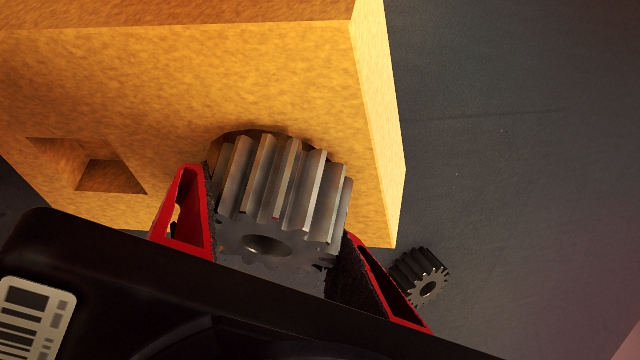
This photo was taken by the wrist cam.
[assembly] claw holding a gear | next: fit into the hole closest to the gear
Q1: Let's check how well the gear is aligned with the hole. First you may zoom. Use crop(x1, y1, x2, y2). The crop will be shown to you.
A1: crop(180, 10, 470, 300)
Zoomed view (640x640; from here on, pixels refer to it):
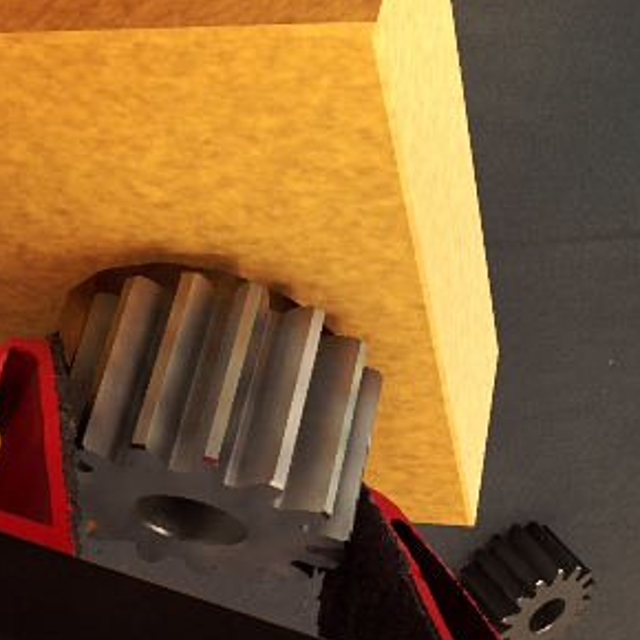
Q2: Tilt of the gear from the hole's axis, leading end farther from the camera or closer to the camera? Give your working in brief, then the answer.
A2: If it were straight, the gear would be seen about 56° from end-on
It's seen about 62° from end-on
Its rear end leans 62 - 56 = 6° farther from the camera, so its leading end points closer to the camera
=> closer
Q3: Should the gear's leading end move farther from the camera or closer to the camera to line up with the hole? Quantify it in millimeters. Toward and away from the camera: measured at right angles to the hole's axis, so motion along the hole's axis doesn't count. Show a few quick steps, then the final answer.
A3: Leading end at (233, 356), hole at (204, 363)
Gap along the axis ≈ 2.4 mm
Pushed straight in, it lands at (237, 342)
Its miss has a component of 28.2 px closer to the camera
Scale that way ≈ 3.87 px/mm
Offset = 28.2 / 3.87 = 7.3 mm
=> farther, 7.3 mm
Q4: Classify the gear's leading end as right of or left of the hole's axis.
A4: right
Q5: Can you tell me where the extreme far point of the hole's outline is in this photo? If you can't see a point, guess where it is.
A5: (185, 437)
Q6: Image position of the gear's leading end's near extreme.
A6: (256, 281)
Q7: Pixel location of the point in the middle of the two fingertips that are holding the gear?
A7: (204, 418)
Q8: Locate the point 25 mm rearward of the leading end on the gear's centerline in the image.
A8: (189, 519)
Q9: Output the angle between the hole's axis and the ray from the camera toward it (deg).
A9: 57°
